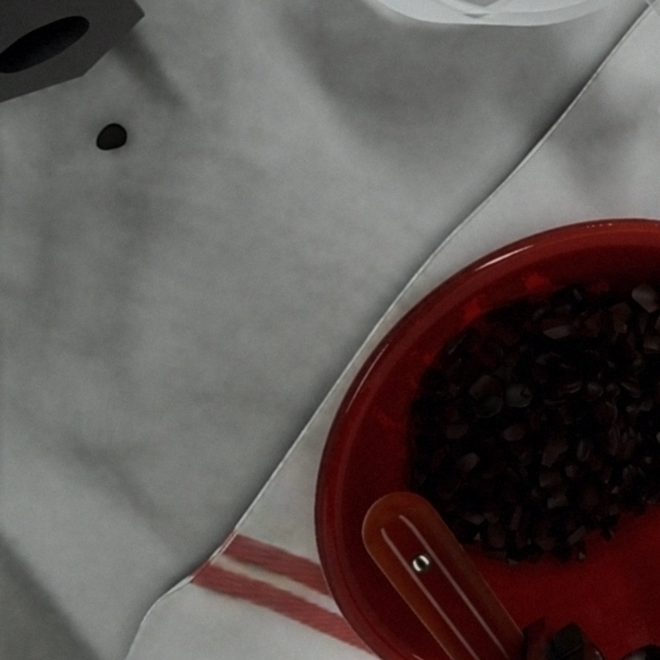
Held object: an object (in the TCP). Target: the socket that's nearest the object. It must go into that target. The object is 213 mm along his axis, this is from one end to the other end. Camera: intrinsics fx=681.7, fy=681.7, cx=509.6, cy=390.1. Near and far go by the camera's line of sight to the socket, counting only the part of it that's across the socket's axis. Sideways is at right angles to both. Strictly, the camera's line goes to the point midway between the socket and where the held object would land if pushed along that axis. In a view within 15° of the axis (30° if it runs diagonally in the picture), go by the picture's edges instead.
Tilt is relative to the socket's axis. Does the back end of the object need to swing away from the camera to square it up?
Yes
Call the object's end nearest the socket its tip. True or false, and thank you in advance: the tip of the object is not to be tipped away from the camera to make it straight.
True
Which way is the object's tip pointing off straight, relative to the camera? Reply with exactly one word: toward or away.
away
